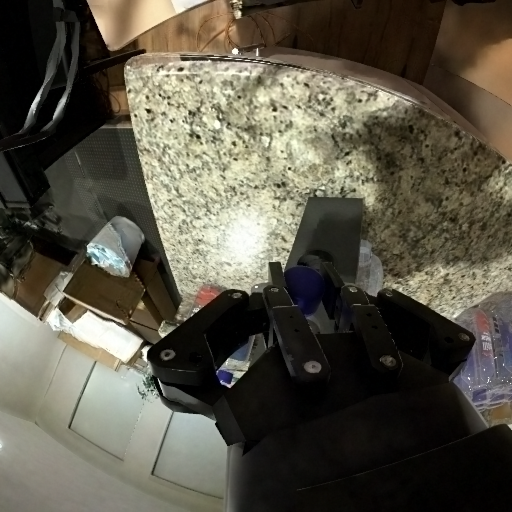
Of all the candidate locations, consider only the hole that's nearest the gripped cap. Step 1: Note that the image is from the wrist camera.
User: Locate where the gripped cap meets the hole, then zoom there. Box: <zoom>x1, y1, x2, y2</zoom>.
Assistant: <zoom>240, 260, 350, 370</zoom>
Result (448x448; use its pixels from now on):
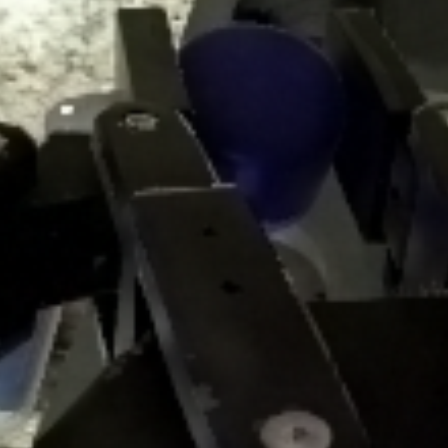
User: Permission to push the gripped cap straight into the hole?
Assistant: Not yet. Swing the gripped cap's back end 18.3° left, pivoting on its leading end. Shift the gripped cap 6.5 mm left and 6.8 mm towards the camera. Then guide it straight in.
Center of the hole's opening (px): [234, 288]
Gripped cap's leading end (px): [237, 164]
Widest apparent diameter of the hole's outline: 186 px
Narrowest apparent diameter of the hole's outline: 163 px
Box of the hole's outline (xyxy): [143, 208, 327, 375]
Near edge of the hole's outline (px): [256, 371]
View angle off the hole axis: 26.1°
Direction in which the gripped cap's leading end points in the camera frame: [-0.04, 0.73, 0.68]
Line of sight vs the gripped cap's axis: 38.8°
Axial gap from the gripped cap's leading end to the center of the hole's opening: 31.1 mm
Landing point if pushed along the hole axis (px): [258, 248]
